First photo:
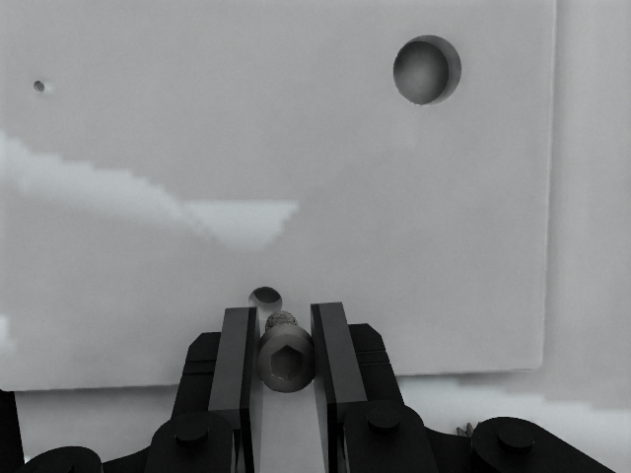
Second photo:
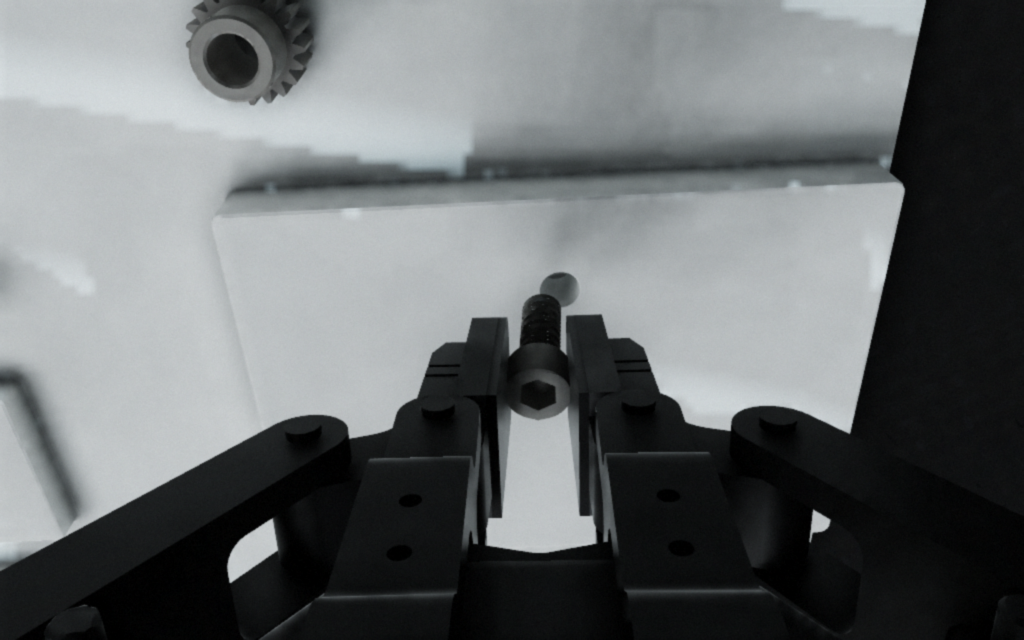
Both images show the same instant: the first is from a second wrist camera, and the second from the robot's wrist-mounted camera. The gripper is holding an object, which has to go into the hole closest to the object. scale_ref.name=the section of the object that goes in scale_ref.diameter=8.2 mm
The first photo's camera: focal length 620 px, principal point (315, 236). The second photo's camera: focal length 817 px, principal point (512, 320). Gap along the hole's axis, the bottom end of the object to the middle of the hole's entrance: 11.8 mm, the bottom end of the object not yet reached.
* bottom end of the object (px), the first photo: (281, 326)
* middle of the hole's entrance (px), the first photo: (264, 303)
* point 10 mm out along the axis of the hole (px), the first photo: (262, 315)
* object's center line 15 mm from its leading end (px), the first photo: (284, 344)
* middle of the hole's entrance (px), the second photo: (560, 290)
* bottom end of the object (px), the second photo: (541, 308)
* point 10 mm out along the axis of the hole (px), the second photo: (563, 312)
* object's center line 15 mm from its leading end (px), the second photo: (539, 351)
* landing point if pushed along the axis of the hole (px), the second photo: (538, 281)
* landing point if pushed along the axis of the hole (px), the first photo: (283, 311)
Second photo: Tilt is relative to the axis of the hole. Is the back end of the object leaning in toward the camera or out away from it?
away
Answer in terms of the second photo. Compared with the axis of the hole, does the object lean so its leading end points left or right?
right
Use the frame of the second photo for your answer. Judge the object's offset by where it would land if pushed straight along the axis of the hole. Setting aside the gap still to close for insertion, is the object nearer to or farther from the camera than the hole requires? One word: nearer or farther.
nearer
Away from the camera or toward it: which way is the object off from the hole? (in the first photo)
away
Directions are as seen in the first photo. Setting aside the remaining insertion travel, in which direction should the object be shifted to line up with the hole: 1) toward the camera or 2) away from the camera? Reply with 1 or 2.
1
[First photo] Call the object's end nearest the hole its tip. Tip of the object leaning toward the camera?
No
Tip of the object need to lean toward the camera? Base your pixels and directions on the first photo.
Yes
